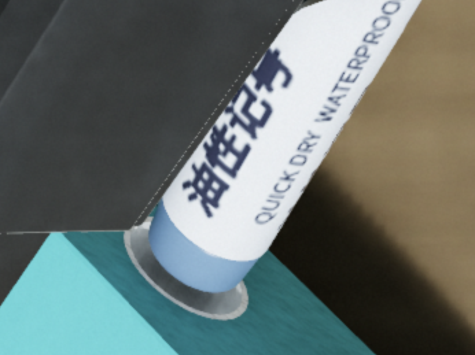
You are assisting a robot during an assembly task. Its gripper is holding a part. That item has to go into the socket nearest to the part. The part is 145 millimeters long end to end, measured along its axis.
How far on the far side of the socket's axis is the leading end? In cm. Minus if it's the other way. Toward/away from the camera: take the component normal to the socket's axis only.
-0.21
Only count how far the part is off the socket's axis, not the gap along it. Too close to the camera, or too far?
Too close.
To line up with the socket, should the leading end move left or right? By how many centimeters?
Right, 0.01 cm
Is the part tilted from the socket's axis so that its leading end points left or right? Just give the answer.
Right
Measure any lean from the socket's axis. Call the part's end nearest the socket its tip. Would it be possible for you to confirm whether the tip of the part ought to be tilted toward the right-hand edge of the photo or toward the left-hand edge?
It ought to be tilted toward the left-hand edge.
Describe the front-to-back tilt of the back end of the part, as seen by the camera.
Leaning toward the camera
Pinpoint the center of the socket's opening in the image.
(186, 267)
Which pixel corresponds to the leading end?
(194, 254)
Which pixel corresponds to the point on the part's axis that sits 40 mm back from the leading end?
(315, 40)
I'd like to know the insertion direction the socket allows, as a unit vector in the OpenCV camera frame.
[-0.51, 0.75, 0.43]
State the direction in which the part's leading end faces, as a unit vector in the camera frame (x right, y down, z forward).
[-0.42, 0.71, 0.56]
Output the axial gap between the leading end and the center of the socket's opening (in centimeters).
0.36 cm
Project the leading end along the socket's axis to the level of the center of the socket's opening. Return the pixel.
(182, 273)
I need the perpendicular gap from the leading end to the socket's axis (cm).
0.21 cm
